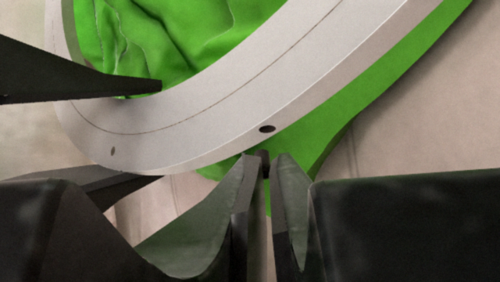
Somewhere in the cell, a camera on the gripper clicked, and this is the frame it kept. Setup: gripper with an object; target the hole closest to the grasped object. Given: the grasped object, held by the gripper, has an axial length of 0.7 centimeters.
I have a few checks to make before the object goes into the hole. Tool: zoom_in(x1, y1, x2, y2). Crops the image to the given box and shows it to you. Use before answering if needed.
zoom_in(200, 90, 300, 190)
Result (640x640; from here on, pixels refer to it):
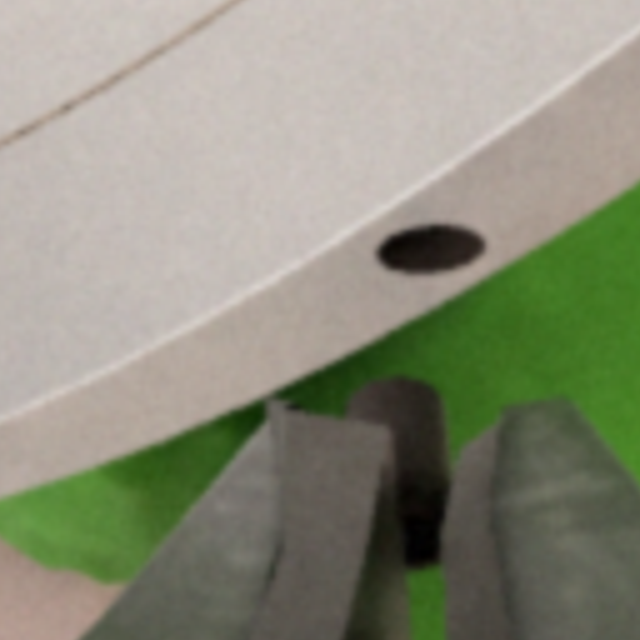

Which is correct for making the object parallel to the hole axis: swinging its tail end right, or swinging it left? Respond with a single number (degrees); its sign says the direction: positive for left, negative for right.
1

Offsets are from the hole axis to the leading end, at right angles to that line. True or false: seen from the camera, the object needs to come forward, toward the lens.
True

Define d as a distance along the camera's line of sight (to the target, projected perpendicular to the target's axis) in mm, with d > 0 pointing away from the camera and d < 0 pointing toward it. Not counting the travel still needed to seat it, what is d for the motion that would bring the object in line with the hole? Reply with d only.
-5.3

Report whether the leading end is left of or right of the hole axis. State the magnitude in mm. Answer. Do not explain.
left, 2.1 mm

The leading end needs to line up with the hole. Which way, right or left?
right

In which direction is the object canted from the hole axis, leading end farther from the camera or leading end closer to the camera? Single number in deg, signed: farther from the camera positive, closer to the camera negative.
20

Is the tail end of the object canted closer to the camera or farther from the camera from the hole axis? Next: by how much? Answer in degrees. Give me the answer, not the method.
closer, 20°

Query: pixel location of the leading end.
[394, 411]

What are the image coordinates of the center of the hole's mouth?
[430, 249]

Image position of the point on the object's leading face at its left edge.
[344, 416]

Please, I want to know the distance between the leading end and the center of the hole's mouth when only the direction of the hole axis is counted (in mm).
4.7 mm

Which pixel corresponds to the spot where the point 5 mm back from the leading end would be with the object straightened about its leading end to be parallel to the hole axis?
[405, 523]

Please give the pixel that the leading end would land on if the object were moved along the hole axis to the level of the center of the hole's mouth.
[385, 309]

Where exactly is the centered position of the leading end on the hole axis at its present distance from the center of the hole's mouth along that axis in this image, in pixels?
[441, 354]
